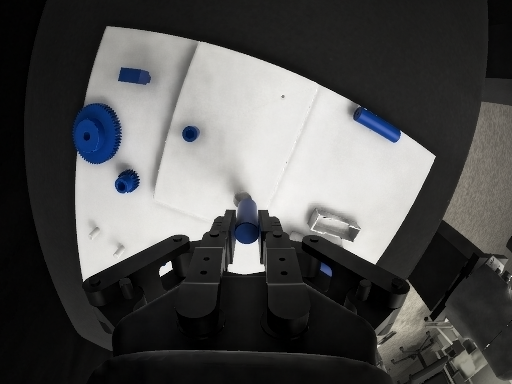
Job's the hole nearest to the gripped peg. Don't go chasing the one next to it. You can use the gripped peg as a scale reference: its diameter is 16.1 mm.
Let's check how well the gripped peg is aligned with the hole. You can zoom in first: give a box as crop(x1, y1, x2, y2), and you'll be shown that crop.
crop(200, 170, 300, 270)
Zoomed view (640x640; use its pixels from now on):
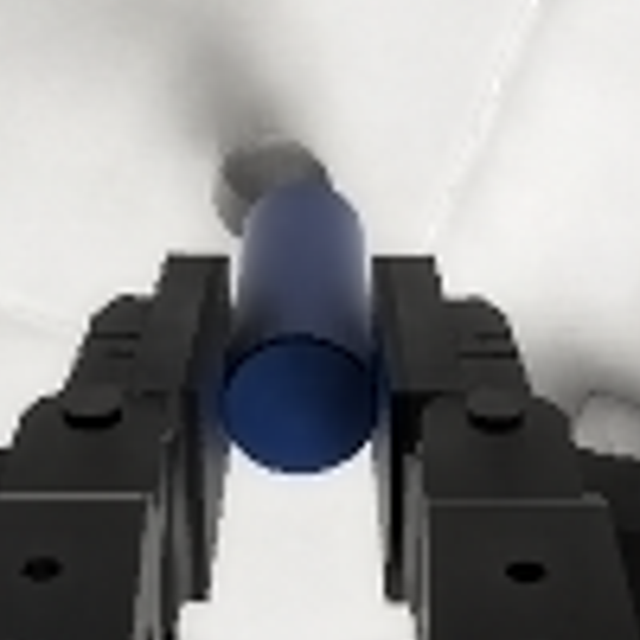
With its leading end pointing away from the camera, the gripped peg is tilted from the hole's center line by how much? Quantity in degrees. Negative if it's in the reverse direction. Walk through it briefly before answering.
Leading end at (303, 238)
30 mm back along its center line: (301, 331)
If it were straight, that would be at (298, 350)
The difference has a component of 18.3 px nearer to the camera
At about 7.69 px/mm, that's 18.3 / 7.69 = 2.4 mm
Its rear end leans asin(2.4 / 30) = 5° that way, so its leading end points further from the camera
=> 5
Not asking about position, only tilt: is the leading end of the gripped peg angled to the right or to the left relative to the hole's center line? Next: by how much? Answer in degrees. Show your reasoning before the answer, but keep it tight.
Leading end at (303, 238)
30 mm back along its center line: (301, 331)
If it were straight, that would be at (298, 350)
The difference has a component of 1.3 px to the right
At about 8.84 px/mm, that's 1.3 / 8.84 = 0.1 mm
Its rear end leans asin(0.1 / 30) = 0° that way
=> 0°
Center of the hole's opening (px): (271, 193)
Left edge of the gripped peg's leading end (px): (243, 233)
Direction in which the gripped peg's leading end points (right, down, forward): [-0.03, -0.29, 0.96]
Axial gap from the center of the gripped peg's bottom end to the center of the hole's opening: 12.6 mm
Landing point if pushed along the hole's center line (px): (305, 199)
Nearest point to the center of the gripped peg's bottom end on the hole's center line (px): (267, 231)
